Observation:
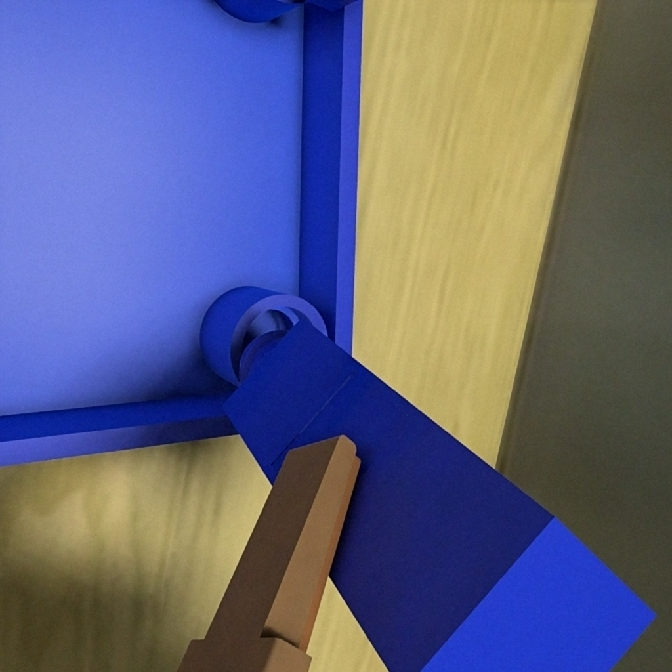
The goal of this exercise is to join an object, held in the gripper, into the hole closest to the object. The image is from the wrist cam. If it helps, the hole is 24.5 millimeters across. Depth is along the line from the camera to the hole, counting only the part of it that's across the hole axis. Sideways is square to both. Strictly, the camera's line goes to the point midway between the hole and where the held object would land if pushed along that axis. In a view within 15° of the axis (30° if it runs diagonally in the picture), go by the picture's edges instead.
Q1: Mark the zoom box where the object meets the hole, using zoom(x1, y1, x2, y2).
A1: zoom(120, 200, 520, 600)
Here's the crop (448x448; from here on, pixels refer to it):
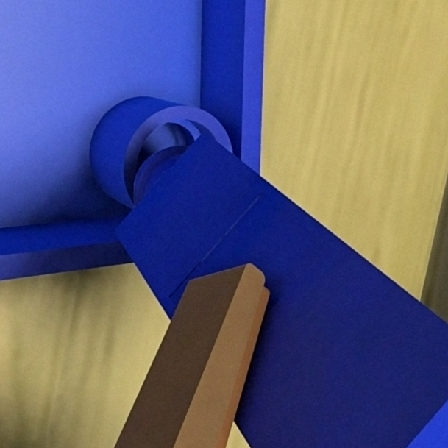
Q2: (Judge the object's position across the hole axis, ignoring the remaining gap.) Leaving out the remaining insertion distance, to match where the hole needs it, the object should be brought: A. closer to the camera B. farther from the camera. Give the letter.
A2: B
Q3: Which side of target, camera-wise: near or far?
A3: Near.
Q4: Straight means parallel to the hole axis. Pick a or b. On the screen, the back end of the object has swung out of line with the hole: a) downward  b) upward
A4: a
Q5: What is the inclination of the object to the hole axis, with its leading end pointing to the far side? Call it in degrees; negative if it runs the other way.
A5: 4
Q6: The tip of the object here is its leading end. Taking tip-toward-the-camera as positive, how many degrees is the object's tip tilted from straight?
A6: -4 degrees
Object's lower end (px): (172, 183)
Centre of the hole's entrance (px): (180, 165)
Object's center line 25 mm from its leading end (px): (204, 218)
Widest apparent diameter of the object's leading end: 80 px
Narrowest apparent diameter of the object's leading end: 71 px
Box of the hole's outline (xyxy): [136, 119, 221, 212]
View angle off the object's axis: 26°
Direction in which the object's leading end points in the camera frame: [-0.37, -0.28, 0.89]
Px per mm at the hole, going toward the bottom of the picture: 3.8
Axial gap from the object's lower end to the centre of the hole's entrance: 4.0 mm
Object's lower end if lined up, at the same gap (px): (187, 168)
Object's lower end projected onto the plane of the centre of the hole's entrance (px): (165, 181)
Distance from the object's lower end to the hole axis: 5.5 mm
